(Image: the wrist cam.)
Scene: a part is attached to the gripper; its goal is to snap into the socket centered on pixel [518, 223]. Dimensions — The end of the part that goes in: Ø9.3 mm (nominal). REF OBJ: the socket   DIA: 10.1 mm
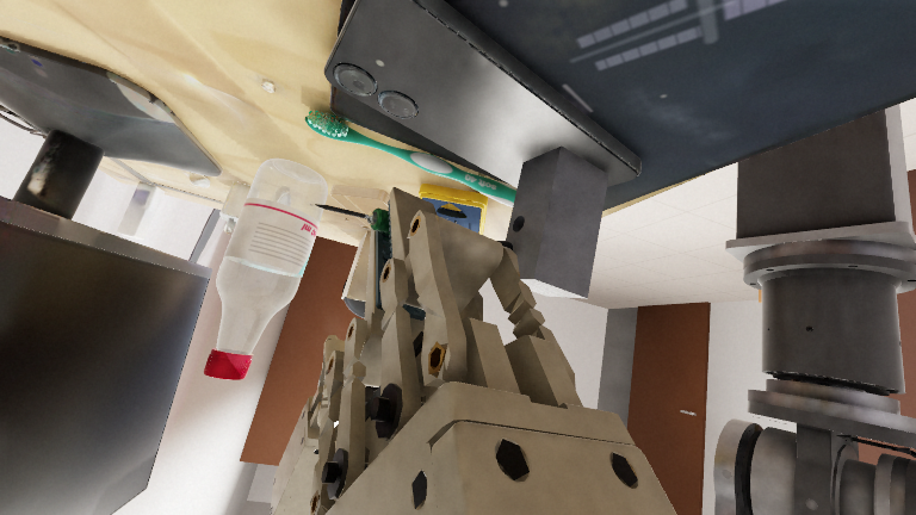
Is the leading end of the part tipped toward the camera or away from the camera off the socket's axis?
Away

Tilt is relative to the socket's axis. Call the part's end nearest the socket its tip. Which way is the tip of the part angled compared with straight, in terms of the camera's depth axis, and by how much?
Away from the camera, 13°

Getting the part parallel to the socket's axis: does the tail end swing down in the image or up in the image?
Up

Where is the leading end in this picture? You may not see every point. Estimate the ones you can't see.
[507, 249]

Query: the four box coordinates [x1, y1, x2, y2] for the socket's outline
[512, 215, 524, 232]

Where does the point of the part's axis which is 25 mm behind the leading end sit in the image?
[475, 242]

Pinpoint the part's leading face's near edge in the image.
[513, 252]

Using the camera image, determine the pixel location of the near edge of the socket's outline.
[523, 225]

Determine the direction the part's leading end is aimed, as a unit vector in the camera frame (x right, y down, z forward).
[0.76, 0.14, 0.63]

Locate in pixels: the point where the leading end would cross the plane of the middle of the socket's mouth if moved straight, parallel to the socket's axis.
[511, 251]

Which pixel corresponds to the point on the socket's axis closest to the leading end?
[515, 222]

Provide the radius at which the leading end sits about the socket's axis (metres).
0.0165
